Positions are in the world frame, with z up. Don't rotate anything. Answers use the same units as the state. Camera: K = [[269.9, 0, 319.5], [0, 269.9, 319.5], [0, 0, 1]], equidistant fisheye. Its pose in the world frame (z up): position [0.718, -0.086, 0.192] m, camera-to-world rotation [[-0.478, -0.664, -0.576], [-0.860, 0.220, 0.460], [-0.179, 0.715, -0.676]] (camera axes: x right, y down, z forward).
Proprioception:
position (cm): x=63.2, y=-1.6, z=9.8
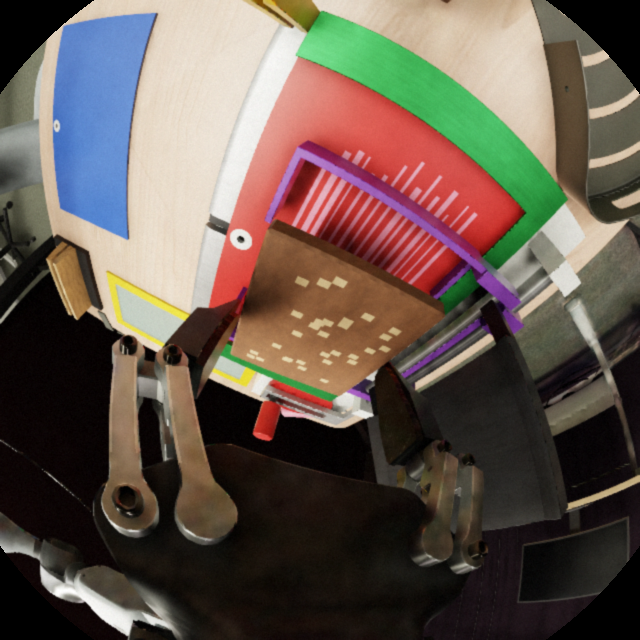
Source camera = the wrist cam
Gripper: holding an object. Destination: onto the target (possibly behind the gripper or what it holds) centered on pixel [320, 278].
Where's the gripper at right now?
x=63.2, y=-1.6, z=9.8
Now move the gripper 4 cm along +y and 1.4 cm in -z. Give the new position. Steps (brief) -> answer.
Now at x=63.2, y=-1.6, z=9.8
Move by x=0.0, y=4.0, z=-1.4
x: 63.2 + 0.0 = 63.2
y: -1.6 + 4.0 = 2.4
z: 9.8 - 1.4 = 8.4
So: x=63.2, y=2.4, z=8.4
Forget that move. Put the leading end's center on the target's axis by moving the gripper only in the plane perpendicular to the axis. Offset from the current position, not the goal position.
x=0.4, y=0.5, z=0.0
